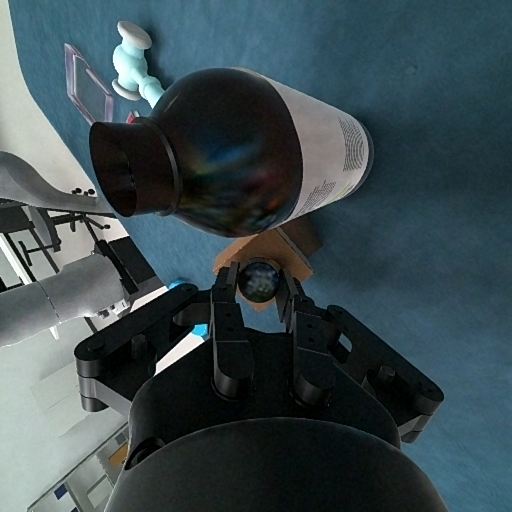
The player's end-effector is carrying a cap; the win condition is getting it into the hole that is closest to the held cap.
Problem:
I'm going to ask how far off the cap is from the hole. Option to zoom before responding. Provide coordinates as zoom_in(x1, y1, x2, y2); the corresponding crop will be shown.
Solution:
zoom_in(220, 200, 320, 300)
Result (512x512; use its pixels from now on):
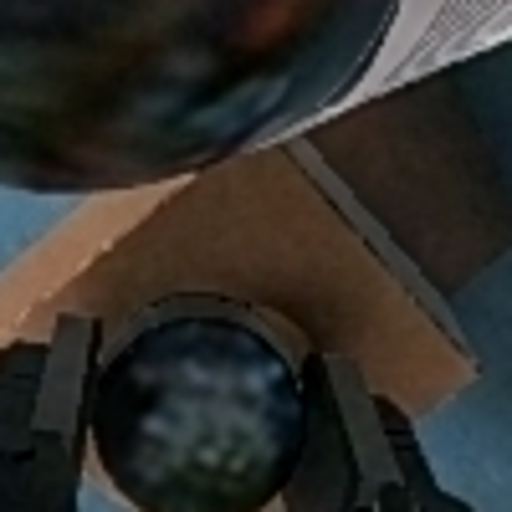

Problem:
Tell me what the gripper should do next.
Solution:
Swing the cap's rear end 15° further from the camera, pivoting on its leading end. Shift the cap 3.6 mm to the right and 5.6 mm further from the camera. Then push it straight in.
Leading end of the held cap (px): [194, 389]
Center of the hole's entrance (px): [219, 399]
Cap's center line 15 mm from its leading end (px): [198, 420]
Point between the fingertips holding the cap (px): [195, 414]
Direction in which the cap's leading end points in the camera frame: [-0.03, -0.19, 0.98]
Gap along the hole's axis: 5.5 mm
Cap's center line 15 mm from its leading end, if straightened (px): [200, 446]
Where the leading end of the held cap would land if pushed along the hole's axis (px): [193, 371]
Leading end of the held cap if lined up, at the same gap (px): [222, 418]
